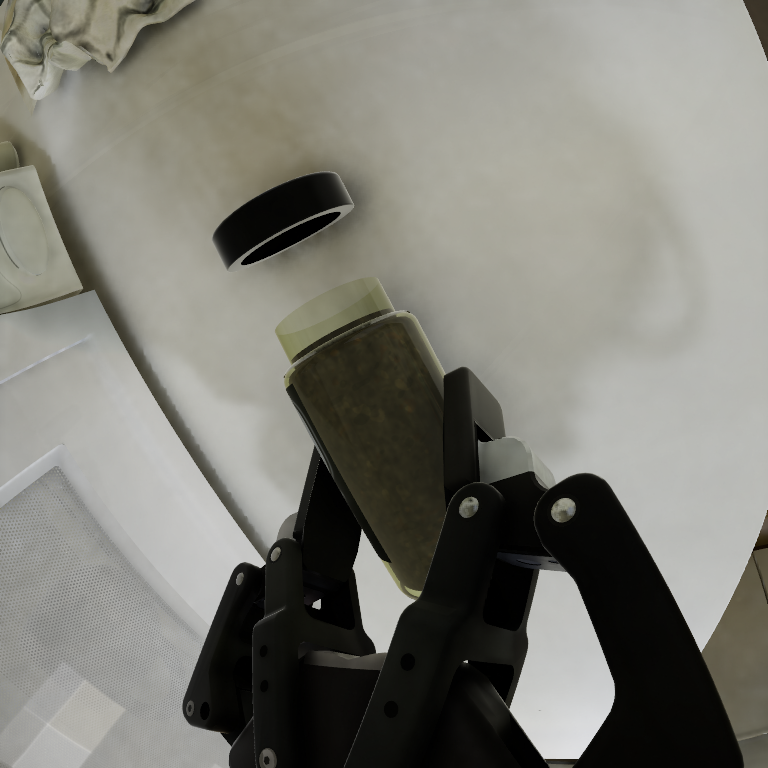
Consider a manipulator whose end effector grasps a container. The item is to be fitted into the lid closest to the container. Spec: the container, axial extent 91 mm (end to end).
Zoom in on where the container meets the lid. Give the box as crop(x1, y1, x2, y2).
crop(80, 150, 520, 590)
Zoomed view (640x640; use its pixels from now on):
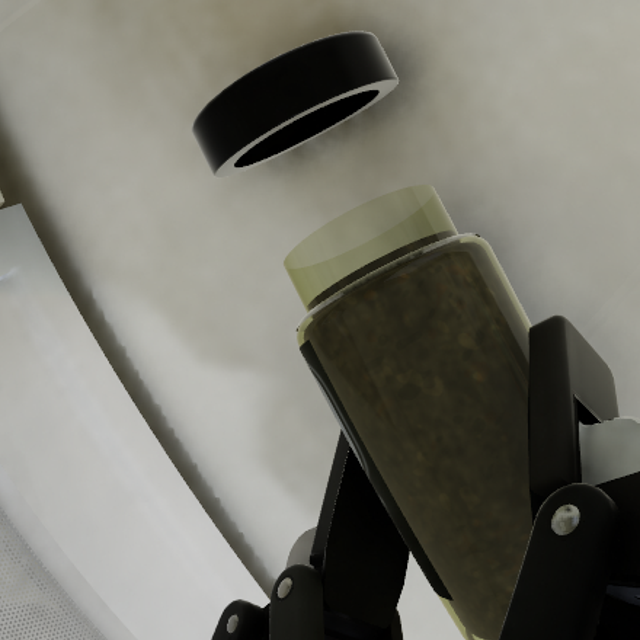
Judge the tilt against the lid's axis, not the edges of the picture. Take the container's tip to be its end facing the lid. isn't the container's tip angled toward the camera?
no
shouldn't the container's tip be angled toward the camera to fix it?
yes
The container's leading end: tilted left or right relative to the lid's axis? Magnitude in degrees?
0°
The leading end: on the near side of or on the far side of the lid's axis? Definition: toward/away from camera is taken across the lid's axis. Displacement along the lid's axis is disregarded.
Near side
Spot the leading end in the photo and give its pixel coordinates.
(359, 228)
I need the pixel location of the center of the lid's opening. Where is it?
(306, 128)
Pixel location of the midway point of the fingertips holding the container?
(468, 388)
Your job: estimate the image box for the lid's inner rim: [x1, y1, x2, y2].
[233, 90, 379, 167]
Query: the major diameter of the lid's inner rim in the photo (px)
163
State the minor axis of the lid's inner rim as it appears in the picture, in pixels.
22
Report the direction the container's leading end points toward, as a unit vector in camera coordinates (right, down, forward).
[-0.46, -0.89, -0.03]
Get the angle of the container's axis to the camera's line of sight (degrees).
78
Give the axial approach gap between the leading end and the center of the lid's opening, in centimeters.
2.44
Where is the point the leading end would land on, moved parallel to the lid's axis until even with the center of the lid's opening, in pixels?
(305, 123)
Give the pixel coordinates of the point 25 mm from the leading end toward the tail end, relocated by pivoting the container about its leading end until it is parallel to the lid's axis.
(414, 332)
